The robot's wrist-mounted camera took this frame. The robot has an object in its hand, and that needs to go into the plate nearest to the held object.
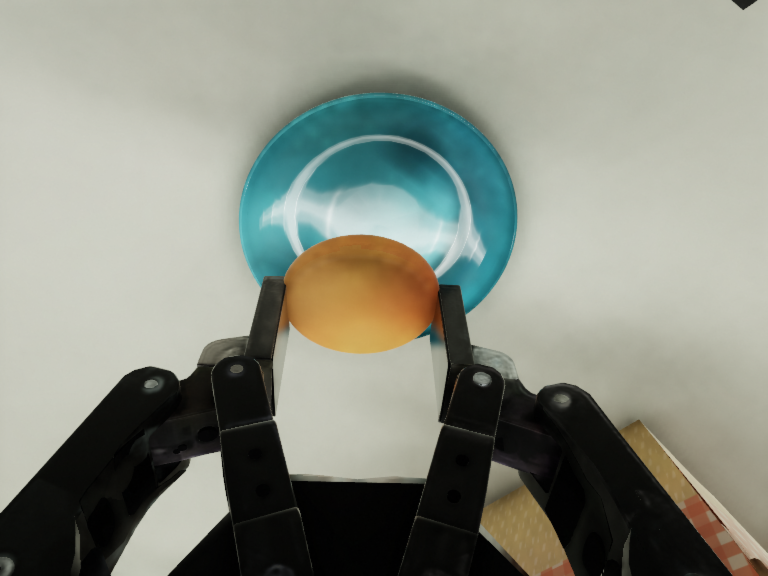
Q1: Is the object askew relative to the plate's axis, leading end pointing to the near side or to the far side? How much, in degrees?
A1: 13° to the near side

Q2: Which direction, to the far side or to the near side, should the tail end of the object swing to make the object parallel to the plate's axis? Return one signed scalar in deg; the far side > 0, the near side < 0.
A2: -13

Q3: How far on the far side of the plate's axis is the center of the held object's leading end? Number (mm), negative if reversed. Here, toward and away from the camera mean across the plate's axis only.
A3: -1.0

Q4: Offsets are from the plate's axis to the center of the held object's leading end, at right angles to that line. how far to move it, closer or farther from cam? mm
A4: farther, 1.0 mm
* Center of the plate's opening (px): (377, 233)
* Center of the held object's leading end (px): (361, 288)
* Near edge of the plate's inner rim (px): (380, 97)
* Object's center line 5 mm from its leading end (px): (360, 300)
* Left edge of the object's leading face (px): (285, 286)
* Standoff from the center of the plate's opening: 38.3 mm
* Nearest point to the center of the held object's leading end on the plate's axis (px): (377, 291)
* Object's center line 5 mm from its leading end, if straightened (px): (360, 297)
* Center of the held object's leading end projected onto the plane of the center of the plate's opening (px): (363, 230)
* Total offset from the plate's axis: 5.1 mm
